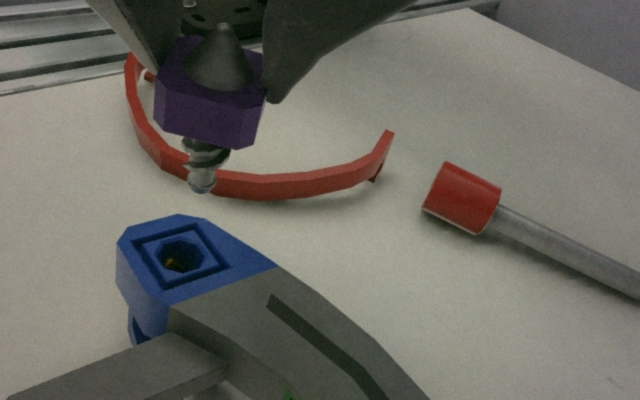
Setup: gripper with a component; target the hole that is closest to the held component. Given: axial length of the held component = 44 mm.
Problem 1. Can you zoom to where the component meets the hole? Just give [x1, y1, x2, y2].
[50, 50, 330, 330]
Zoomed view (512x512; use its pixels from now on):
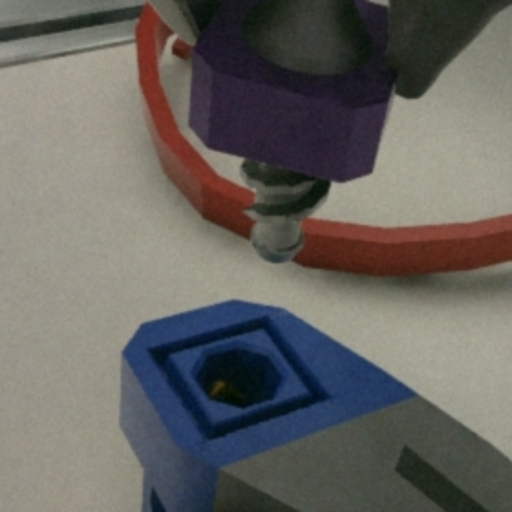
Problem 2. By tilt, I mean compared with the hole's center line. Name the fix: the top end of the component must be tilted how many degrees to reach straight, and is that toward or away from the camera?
7 degrees away from the camera
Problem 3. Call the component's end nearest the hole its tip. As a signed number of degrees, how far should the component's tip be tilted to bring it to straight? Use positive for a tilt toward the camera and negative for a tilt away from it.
+7°
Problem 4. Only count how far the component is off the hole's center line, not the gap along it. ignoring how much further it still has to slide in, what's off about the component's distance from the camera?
it's too close
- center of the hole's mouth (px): [240, 373]
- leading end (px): [275, 250]
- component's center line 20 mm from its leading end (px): [293, 134]
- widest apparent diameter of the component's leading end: 48 px
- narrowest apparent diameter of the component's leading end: 33 px
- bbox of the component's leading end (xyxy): [251, 234, 298, 267]
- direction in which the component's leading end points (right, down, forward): [-0.25, 0.68, 0.69]
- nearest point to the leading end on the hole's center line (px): [257, 235]
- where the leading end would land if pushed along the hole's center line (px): [255, 388]
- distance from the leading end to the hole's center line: 4 mm
